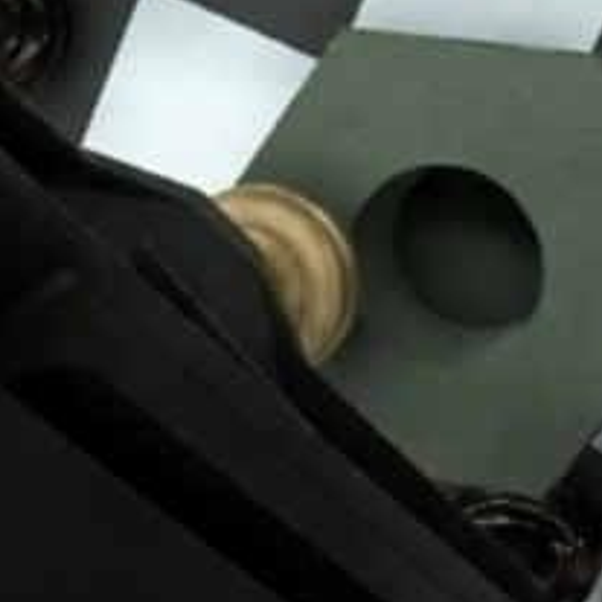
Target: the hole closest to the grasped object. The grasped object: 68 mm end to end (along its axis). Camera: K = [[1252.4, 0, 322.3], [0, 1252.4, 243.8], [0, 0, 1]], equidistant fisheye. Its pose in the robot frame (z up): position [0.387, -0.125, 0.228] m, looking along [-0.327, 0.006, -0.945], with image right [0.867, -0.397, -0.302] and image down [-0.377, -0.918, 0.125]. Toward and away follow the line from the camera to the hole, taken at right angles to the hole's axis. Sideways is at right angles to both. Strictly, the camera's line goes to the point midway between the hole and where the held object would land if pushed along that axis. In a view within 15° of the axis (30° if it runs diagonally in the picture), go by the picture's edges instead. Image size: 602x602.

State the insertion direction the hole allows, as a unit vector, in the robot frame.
[0.00, 0.00, -1.00]
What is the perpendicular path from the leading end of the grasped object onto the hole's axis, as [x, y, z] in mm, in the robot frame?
[23.4, -8.3, 0.0]
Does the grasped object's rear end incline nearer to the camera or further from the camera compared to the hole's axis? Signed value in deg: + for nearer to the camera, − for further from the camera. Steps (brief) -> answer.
If it were straight, the grasped object would be seen about 22° from end-on
It's seen about 21° from end-on
Its rear end leans 22 - 21 = 1° nearer to the camera, so its leading end points further from the camera
=> 1
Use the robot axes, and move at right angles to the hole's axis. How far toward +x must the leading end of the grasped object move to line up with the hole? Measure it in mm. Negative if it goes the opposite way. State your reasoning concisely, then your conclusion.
Move toward the bottom of the picture ≈ 10.2 mm, along [0.08, -1.00, 0.00]
Move further from the camera ≈ -22.6 mm, along [-1.00, -0.08, 0.00]
x: 10.2 × 0.08 + -22.6 × -1.0 = 23.4 mm
=> 23.4
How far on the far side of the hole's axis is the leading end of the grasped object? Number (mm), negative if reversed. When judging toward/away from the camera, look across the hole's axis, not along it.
22.6
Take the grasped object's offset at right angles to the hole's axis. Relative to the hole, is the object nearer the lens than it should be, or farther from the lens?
Farther
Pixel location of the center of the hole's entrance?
(443, 266)
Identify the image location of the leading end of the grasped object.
(271, 277)
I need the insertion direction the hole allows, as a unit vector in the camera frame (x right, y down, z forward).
[0.30, -0.12, 0.95]
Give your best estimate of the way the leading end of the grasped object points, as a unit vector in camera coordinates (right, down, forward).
[0.30, -0.12, 0.95]
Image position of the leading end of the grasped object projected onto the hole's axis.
(436, 270)
